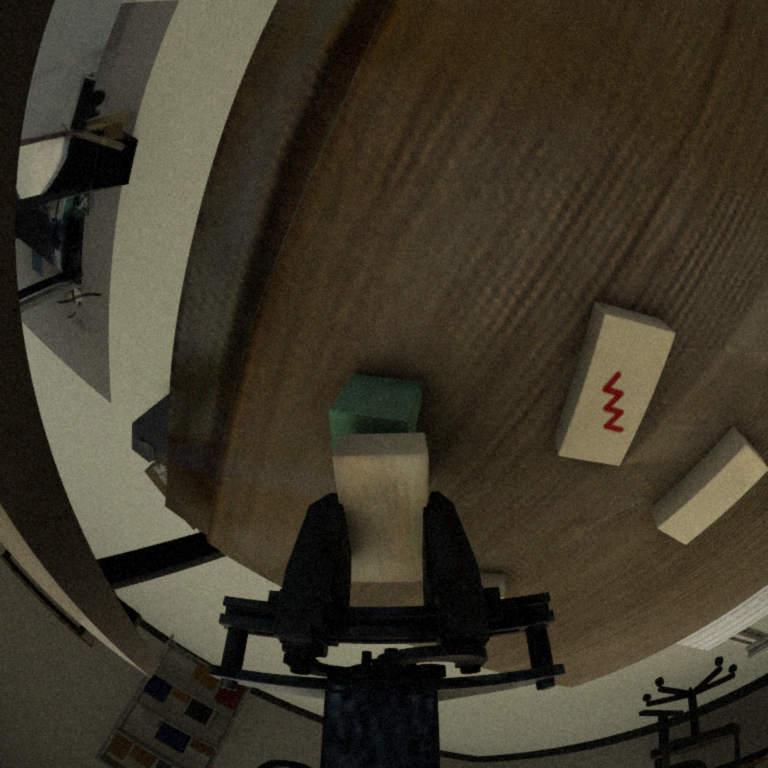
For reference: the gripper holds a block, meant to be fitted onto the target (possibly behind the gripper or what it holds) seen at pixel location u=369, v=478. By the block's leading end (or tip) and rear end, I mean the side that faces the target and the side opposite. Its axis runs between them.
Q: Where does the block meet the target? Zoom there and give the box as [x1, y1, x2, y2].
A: [280, 340, 520, 580]
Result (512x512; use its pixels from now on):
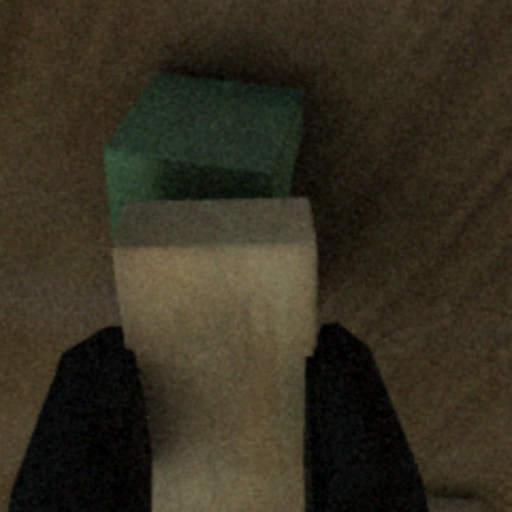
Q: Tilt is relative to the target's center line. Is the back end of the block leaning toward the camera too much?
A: Yes
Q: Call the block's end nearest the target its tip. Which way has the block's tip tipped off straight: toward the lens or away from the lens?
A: Away from the lens, by 12°.
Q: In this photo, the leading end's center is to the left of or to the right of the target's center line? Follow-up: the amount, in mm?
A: Right, 9.6 mm
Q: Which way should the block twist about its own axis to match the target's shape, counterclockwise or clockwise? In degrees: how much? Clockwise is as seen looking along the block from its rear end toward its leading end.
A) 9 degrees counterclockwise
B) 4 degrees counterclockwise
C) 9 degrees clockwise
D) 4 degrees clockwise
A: D
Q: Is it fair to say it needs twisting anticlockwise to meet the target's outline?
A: No
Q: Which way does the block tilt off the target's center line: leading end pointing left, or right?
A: Left
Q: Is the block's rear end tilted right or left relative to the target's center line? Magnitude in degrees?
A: Right, 11 degrees
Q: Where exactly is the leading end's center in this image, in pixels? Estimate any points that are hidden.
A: (226, 346)
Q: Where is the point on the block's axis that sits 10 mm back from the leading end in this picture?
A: (225, 383)
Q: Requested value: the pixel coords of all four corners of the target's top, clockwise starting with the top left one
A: (99, 147), (276, 173), (266, 410), (127, 381)
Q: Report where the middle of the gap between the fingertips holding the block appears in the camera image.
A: (225, 366)
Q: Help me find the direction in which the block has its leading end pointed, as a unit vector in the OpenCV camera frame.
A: [0.02, -0.35, 0.94]
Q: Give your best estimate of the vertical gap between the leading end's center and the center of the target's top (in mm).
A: 11.0 mm
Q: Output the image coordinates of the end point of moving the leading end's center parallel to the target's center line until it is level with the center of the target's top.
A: (241, 305)
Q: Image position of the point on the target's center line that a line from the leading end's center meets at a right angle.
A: (173, 334)
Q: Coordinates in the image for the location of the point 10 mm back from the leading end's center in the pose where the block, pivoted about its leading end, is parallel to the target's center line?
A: (211, 388)
